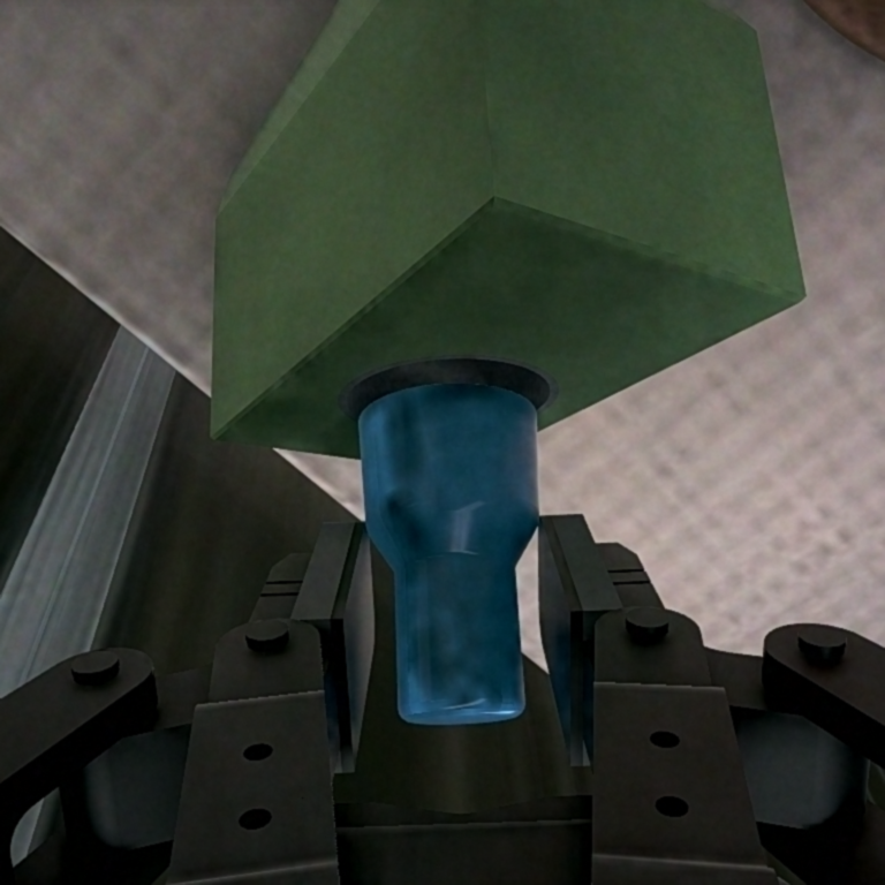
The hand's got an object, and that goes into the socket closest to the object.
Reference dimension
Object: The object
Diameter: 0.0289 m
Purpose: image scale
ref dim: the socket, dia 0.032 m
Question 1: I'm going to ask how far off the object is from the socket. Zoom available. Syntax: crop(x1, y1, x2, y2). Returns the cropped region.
crop(210, 290, 760, 840)
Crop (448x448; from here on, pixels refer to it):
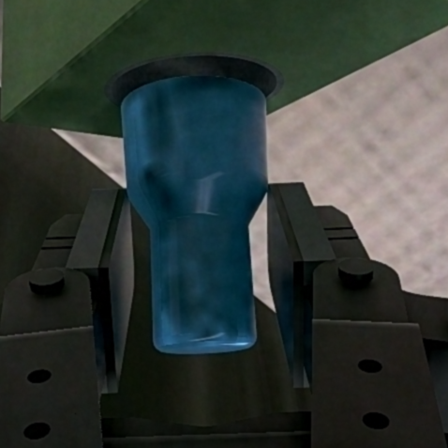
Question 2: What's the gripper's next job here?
Swing the object's tail end 2° away from the camera, pivoting on its leading end. Shift the object 5.7 mm toward the camera. Then push it straight in.
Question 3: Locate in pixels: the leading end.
x=193, y=105
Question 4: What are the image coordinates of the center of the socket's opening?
x=194, y=88
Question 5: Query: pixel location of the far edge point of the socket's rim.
x=195, y=116
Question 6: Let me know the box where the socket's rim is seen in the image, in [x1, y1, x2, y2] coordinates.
[111, 55, 276, 116]
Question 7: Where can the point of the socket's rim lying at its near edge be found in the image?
x=192, y=55
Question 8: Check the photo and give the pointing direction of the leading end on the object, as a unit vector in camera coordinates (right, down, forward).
[-0.04, -0.93, 0.36]
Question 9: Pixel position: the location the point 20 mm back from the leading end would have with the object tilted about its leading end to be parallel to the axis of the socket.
x=199, y=202
